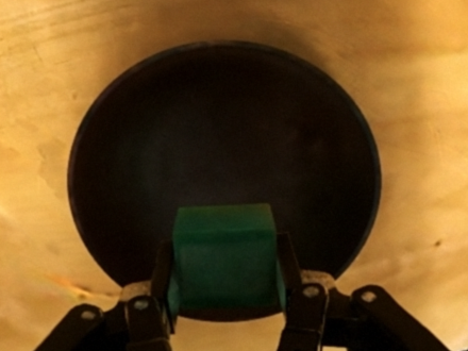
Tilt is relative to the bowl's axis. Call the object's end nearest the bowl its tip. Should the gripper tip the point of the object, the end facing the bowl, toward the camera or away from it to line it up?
Toward the camera
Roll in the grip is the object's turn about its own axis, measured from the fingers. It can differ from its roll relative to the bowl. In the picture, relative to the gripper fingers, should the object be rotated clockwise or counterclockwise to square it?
It should be rotated counterclockwise.
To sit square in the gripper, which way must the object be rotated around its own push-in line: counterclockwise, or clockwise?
It must be rotated counterclockwise, by 2 degrees.
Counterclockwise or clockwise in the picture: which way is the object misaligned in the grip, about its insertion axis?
clockwise
